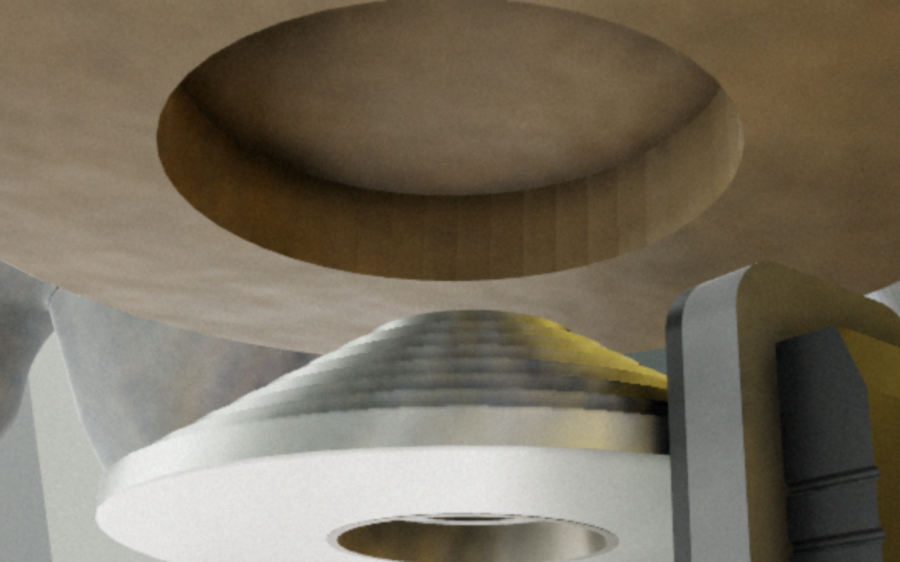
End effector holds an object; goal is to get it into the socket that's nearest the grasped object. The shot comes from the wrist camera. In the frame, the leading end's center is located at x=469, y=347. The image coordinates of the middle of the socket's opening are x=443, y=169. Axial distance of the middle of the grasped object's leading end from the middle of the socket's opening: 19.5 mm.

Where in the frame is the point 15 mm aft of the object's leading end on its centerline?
x=470, y=485
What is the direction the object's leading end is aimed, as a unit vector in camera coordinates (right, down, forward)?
[0.03, -0.95, 0.31]
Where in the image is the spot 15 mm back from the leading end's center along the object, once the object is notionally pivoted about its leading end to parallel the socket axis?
x=466, y=485
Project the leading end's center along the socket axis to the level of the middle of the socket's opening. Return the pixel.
x=472, y=183
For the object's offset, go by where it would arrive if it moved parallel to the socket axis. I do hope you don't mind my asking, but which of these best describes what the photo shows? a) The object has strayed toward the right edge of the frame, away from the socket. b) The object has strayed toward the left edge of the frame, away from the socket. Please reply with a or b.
a
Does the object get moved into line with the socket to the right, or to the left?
left
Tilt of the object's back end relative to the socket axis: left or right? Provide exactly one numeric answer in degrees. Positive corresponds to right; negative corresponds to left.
1
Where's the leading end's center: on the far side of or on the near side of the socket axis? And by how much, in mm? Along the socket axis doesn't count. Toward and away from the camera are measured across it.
3.2 mm to the far side
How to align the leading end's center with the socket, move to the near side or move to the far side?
Near side
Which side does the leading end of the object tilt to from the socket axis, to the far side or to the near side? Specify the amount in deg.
1 degree to the near side
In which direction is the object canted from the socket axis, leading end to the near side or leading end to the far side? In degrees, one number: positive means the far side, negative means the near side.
-1
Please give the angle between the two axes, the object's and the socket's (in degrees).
2
